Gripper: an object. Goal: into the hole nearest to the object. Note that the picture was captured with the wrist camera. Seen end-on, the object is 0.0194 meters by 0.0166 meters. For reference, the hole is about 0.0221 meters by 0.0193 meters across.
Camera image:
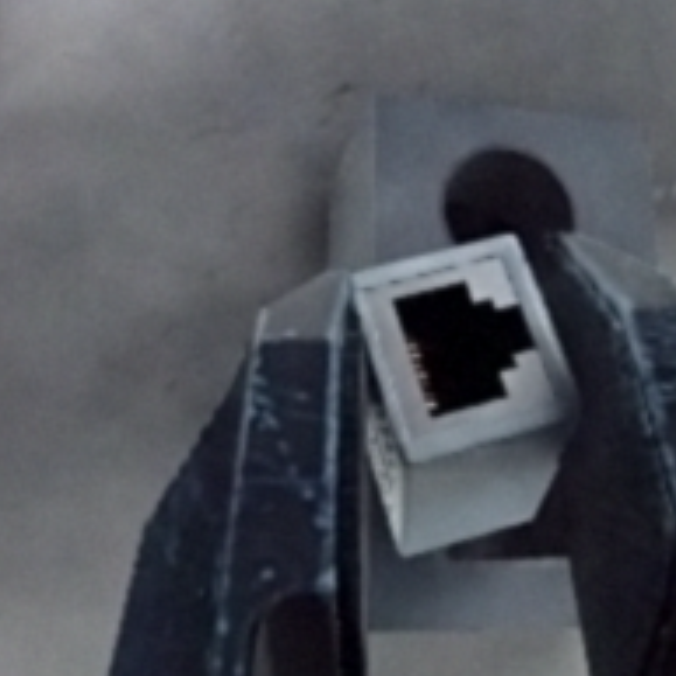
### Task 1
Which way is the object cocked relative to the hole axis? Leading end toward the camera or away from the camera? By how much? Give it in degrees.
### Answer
Away, 9.1 degrees
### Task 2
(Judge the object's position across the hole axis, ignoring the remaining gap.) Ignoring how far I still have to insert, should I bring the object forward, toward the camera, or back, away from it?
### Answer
I should bring it back.
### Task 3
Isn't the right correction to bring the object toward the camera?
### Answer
No
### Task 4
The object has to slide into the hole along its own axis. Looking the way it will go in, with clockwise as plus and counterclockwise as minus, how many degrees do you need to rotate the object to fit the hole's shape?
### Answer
+14.7°
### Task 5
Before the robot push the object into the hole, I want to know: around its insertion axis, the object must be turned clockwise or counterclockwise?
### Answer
Clockwise
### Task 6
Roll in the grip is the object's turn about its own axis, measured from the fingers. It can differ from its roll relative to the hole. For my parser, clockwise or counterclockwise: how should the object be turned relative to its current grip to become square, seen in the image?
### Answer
clockwise
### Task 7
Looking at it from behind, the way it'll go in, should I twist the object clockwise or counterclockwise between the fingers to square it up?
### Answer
clockwise
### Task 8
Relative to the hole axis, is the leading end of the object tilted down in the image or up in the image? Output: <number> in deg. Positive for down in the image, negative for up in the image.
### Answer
15.9
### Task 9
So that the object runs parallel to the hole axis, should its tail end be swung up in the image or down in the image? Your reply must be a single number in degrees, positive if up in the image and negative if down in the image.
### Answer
-15.9
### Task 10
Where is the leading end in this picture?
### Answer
[444, 465]
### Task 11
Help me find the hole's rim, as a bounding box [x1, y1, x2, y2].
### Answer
[445, 389, 587, 561]
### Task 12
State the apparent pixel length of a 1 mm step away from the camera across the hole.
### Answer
7.2
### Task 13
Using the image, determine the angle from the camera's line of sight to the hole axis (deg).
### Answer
21.0 degrees
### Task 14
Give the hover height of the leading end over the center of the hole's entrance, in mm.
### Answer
5.7 mm
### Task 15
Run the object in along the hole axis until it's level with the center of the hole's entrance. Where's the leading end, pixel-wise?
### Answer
[431, 469]
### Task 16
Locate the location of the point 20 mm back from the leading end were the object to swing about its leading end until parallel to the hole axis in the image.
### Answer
[499, 446]
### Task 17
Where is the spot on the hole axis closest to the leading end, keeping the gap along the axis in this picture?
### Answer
[534, 471]
